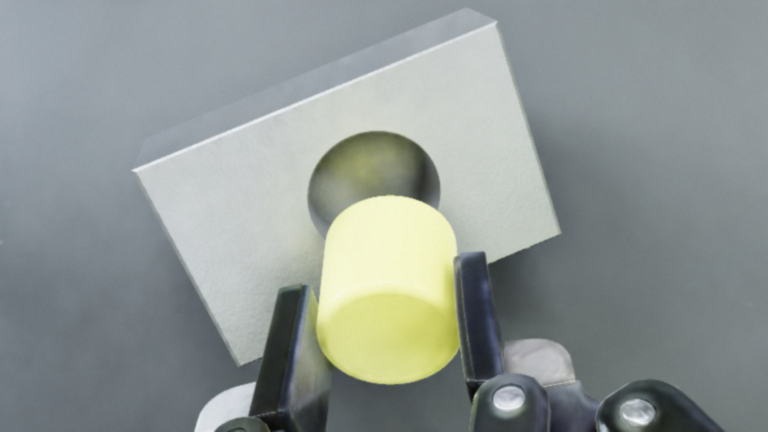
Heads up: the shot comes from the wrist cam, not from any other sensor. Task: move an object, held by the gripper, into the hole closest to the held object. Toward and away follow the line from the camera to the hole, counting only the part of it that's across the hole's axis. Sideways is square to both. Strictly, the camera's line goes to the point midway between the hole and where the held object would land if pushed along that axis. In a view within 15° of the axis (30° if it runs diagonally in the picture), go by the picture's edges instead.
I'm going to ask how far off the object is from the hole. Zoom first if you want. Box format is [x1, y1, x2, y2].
[210, 50, 540, 380]
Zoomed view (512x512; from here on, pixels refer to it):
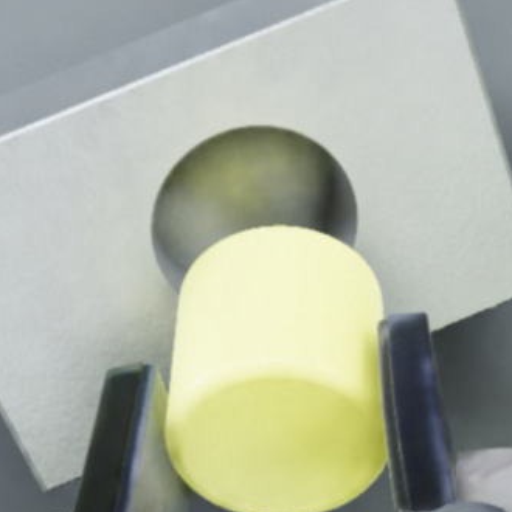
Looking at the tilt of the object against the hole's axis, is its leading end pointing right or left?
right
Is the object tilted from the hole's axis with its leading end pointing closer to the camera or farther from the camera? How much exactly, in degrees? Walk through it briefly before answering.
Leading end at x=280, y=307
20 mm back along its center line: x=279, y=399
If it were straight, that would be at x=305, y=366
The difference has a component of 24.3 px farther from the camera
At about 6.37 px/mm, that's 24.3 / 6.37 = 3.8 mm
Its rear end leans asin(3.8 / 20) = 11° that way, so its leading end points closer to the camera
Answer: closer, 11°
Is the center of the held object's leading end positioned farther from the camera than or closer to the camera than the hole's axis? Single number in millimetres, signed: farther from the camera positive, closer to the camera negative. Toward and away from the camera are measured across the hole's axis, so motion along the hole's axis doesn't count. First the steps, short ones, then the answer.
Leading end at x=280, y=307, hole at x=255, y=226
Gap along the axis ≈ 8.0 mm
Pushed straight in, it lands at x=271, y=287
Its miss has a component of 61.8 px farther from the camera
Scale that way ≈ 5.88 px/mm
Offset = 61.8 / 5.88 = 10.5 mm
Answer: 10.5
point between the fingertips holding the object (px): x=280, y=390
